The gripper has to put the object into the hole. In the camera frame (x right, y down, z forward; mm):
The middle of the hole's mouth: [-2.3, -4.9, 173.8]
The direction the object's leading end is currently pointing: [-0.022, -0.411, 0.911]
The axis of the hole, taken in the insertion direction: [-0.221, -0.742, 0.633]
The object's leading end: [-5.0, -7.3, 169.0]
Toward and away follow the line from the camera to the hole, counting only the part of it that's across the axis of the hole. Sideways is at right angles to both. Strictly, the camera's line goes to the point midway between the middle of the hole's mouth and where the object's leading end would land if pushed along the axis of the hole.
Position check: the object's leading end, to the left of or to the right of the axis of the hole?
Left
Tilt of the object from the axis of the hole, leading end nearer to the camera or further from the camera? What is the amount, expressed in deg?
Further, 27°
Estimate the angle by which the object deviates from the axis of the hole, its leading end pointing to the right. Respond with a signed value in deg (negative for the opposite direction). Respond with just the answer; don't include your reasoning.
6
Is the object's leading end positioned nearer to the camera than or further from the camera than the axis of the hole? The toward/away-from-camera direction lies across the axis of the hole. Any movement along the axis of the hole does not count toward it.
Nearer
